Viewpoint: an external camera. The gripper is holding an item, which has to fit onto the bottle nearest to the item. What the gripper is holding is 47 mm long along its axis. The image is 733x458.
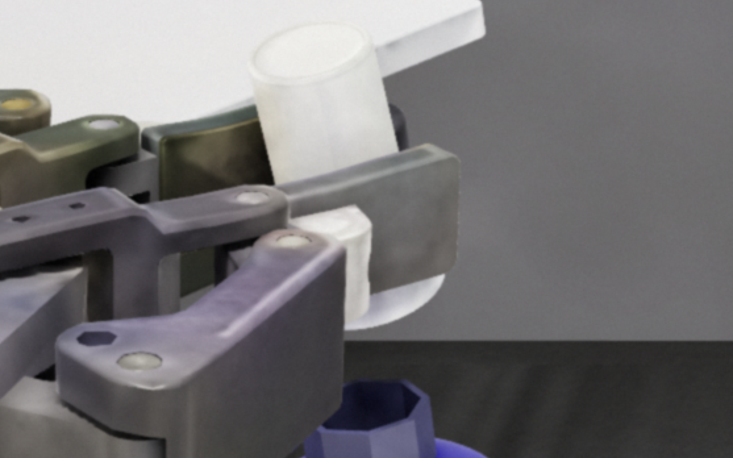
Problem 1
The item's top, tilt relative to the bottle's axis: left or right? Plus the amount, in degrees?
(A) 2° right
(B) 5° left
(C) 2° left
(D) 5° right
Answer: B

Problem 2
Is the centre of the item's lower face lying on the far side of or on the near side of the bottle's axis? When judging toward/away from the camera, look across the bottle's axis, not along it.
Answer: Near side

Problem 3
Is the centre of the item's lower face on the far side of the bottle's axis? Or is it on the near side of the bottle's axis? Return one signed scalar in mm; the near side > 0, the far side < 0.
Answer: +1.3

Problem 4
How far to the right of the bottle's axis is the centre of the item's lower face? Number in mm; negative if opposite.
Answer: +3.0

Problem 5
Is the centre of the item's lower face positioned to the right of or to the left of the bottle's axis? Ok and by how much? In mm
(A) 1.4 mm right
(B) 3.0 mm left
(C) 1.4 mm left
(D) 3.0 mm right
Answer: D

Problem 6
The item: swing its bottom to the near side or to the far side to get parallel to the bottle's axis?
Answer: Near side

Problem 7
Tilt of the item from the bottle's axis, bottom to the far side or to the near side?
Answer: Far side
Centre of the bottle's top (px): [364, 405]
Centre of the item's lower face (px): [364, 283]
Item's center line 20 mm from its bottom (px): [342, 186]
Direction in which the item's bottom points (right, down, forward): [0.19, 0.83, 0.52]

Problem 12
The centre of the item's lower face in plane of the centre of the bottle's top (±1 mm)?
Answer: No
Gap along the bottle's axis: 24.0 mm
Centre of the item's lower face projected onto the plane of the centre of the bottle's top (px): [381, 406]
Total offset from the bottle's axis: 3.3 mm
